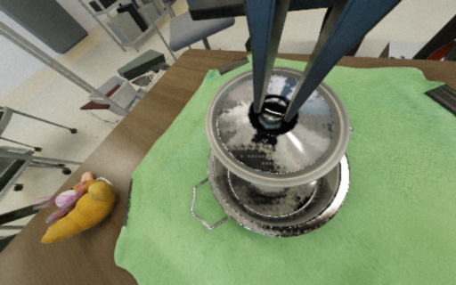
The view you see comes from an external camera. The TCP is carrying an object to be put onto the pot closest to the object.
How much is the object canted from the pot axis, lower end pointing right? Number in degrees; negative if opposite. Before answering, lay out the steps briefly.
Lower end at [271, 117]
10 mm back along its center line: [273, 109]
If it were straight, that would be at [271, 108]
The difference has a component of 2.5 px right
At about 1.58 px/mm, that's 2.5 / 1.58 = 1.6 mm
Its back end leans asin(1.6 / 10) = 9° that way, so its lower end points left
Answer: -9
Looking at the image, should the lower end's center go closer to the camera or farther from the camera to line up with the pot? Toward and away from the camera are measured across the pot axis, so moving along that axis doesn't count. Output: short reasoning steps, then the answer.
Lower end at [271, 117], pot at [268, 157]
Gap along the axis ≈ 16.2 mm
Pushed straight on, it lands at [271, 129]
Its miss has a component of 28.3 px farther from the camera
Scale that way ≈ 1.12 px/mm
Offset = 28.3 / 1.12 = 25.3 mm
Answer: Closer
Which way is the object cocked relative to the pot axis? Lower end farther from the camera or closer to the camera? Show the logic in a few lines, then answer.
Lower end at [271, 117]
10 mm back along its center line: [273, 109]
If it were straight, that would be at [271, 108]
The difference has a component of 0.9 px closer to the camera
At about 1.18 px/mm, that's 0.9 / 1.18 = 0.8 mm
Its back end leans asin(0.8 / 10) = 5° that way, so its lower end points farther from the camera
Answer: Farther
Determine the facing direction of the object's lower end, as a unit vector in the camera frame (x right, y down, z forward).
[0.12, 0.38, 0.92]
